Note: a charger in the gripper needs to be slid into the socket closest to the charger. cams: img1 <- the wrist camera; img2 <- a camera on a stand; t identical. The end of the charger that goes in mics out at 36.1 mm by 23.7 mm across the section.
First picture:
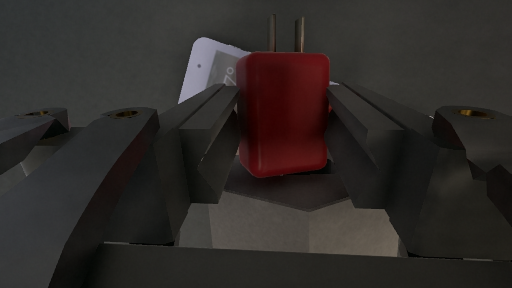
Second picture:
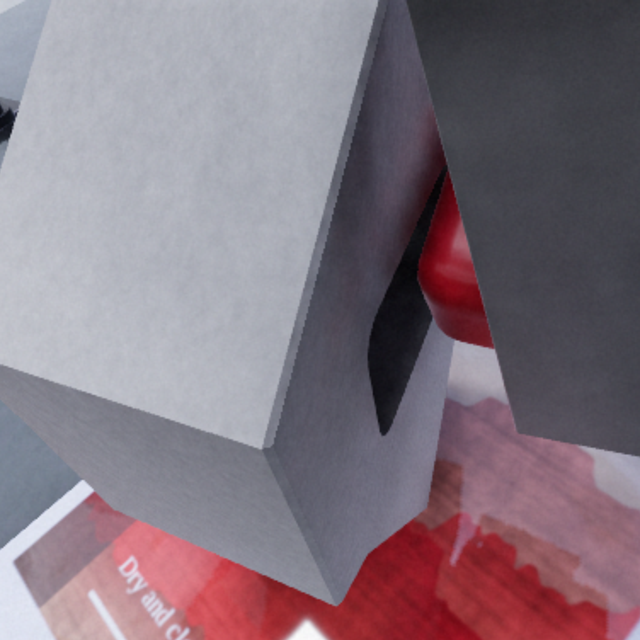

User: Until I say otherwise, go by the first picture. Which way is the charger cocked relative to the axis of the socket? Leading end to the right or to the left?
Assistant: Left
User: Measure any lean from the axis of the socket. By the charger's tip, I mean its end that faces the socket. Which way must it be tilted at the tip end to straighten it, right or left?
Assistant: right
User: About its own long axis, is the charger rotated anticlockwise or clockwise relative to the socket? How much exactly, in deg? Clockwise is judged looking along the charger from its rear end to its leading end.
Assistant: Anticlockwise, 22°
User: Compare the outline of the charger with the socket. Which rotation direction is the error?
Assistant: Counterclockwise
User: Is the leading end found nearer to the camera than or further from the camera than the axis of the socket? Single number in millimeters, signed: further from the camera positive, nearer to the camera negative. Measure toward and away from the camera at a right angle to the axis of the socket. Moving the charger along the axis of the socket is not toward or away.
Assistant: -14
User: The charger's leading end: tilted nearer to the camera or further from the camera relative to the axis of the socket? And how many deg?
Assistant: 0°
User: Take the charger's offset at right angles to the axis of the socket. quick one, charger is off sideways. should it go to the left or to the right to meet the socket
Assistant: to the right
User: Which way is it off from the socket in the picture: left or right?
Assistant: Left
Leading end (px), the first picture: [281, 168]
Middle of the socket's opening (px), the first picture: [296, 165]
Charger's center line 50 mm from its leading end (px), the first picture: [281, 52]
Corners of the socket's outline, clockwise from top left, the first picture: [260, 159], [329, 157], [342, 173], [256, 175]
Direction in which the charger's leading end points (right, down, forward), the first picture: [0.03, 0.98, 0.22]
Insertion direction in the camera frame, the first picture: [0.06, 0.97, 0.22]
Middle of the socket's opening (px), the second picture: [416, 300]
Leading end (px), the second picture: [453, 198]
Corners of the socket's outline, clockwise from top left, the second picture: [450, 149], [449, 274], [381, 450], [364, 340]
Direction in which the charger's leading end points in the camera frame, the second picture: [-0.86, -0.22, 0.46]
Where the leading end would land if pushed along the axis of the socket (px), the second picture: [428, 196]
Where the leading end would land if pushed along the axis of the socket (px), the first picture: [282, 175]
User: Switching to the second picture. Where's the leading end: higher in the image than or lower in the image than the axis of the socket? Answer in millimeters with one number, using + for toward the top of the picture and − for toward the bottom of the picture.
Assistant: 15
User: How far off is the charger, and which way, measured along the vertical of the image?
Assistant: 15 mm toward the top
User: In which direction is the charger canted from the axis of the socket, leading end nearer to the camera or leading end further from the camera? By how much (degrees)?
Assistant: Further, 1°
